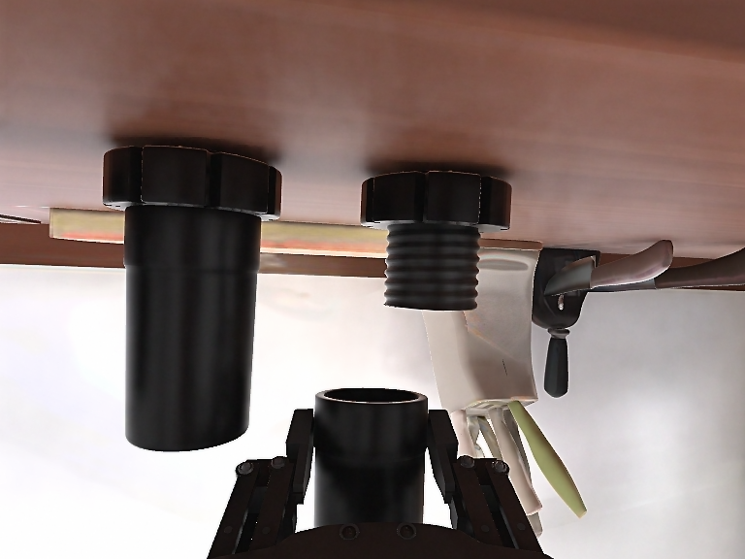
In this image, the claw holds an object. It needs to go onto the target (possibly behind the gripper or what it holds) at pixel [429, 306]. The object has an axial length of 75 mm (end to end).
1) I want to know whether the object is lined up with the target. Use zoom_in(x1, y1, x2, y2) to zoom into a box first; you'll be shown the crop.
zoom_in(170, 189, 540, 559)
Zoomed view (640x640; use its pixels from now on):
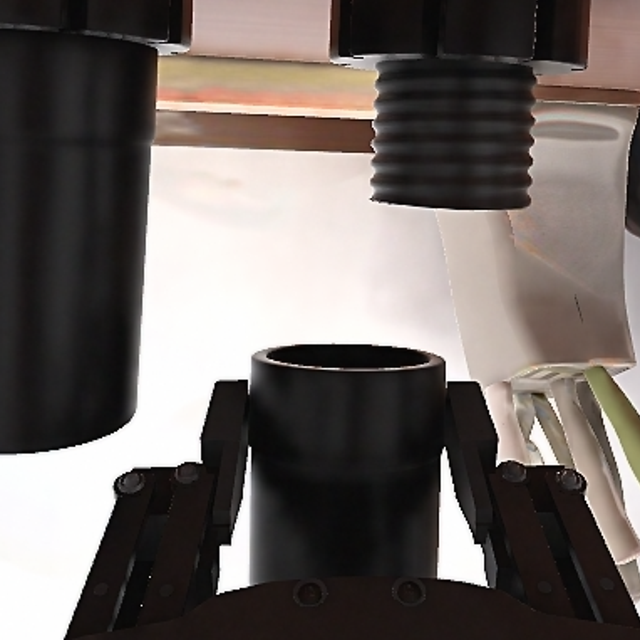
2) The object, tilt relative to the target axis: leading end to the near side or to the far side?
far side
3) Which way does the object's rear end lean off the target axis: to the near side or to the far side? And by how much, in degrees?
near side, 8 degrees
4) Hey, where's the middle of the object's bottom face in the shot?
(348, 355)
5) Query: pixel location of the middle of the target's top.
(448, 202)
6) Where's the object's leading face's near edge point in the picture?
(340, 371)
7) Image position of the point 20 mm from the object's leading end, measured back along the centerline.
(346, 448)
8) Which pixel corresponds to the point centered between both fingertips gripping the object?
(347, 416)
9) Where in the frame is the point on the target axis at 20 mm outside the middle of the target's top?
(444, 292)
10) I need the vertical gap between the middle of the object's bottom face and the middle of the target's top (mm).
35 mm
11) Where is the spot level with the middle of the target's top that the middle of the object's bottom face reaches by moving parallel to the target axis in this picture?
(355, 198)
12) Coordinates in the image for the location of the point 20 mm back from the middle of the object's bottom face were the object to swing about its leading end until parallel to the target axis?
(344, 444)
